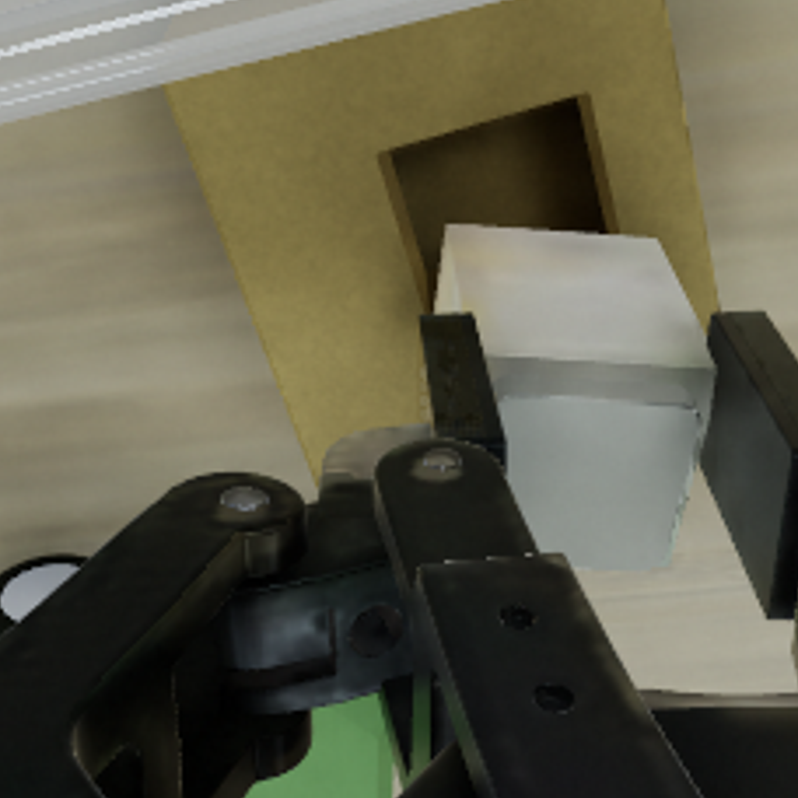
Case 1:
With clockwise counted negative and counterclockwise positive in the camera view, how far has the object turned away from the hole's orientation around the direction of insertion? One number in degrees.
-22°

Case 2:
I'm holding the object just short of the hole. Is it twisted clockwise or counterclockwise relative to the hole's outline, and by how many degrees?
Clockwise, 22 degrees.

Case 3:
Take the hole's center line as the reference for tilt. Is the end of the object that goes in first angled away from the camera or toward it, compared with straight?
toward

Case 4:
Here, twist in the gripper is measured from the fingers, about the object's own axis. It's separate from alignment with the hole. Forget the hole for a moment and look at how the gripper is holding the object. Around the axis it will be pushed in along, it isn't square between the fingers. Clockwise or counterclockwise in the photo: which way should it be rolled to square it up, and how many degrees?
counterclockwise, 6 degrees

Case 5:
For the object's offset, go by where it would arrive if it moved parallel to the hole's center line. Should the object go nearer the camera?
Yes
